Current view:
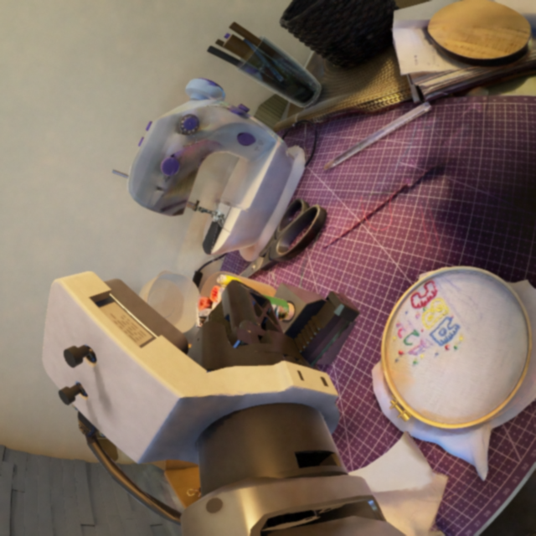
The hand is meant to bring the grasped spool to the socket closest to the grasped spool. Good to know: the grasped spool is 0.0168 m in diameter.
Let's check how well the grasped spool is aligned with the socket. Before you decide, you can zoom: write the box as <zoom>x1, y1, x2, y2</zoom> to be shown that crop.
<zoom>240, 260, 340, 360</zoom>
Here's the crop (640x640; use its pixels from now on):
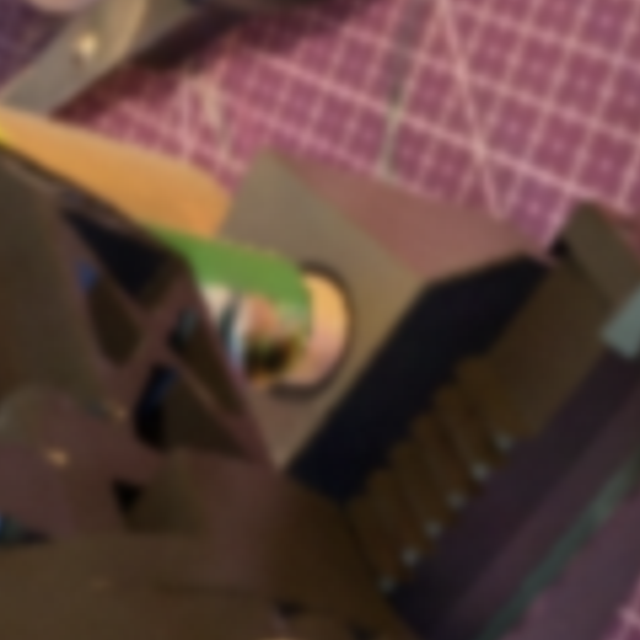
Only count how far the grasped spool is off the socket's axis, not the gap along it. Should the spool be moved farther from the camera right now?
Yes
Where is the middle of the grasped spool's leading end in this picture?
(309, 331)
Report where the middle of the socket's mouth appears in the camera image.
(301, 332)
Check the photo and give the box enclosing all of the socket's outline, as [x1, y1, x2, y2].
[252, 261, 353, 404]
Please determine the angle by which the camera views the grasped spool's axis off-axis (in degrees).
48 deg
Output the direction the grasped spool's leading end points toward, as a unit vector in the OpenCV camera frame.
[0.78, 0.25, 0.57]
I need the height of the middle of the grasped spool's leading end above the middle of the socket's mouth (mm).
0 mm
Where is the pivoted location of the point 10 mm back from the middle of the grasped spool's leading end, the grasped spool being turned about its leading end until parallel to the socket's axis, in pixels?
(248, 317)
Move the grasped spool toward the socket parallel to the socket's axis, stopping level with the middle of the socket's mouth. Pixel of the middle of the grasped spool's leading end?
(311, 331)
